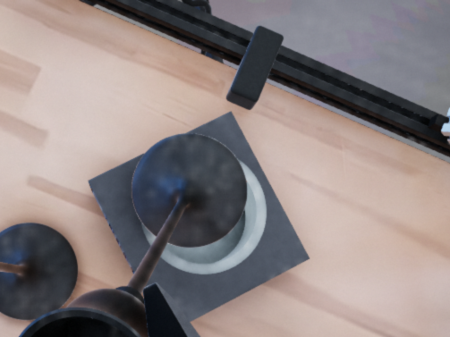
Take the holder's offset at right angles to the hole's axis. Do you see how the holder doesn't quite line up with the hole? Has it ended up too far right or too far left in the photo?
It's ended up too far left.

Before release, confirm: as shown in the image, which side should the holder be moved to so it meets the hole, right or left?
Right

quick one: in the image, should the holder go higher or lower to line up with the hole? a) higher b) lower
b

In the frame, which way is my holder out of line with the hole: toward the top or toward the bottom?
top

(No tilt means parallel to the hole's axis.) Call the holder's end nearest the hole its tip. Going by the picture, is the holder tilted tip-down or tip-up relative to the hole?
tip-up

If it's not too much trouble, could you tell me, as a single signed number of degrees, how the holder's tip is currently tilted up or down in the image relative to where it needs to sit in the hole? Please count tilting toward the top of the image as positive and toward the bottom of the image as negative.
+20°

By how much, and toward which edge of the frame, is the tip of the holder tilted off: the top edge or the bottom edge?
20° toward the top edge

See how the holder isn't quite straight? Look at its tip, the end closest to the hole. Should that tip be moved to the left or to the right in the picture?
Left
